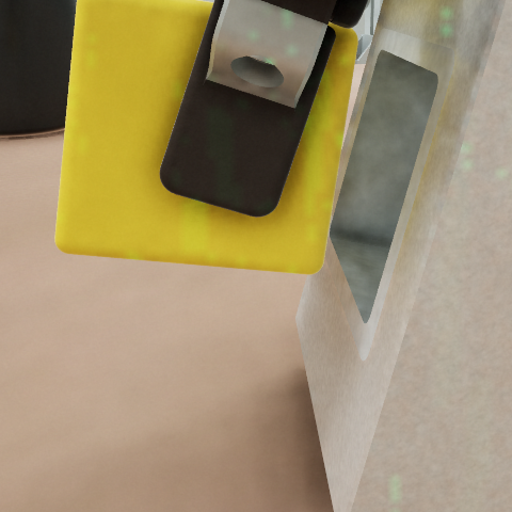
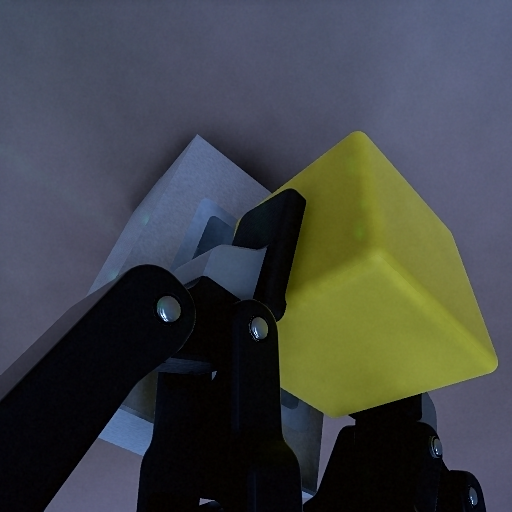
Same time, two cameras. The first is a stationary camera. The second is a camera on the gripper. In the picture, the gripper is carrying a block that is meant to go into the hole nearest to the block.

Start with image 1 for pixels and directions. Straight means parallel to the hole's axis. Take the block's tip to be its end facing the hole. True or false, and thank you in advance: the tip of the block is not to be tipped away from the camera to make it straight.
False
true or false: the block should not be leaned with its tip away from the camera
false
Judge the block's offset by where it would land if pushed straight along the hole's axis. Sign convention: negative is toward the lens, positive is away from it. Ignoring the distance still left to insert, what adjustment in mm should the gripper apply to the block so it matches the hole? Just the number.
-3.8
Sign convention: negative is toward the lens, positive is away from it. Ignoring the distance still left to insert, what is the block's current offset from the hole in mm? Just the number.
3.8
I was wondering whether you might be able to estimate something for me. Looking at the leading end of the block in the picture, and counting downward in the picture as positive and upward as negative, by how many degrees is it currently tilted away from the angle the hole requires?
-5°
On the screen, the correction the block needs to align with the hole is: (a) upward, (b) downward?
(b) downward
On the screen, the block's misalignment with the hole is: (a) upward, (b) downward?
(a) upward
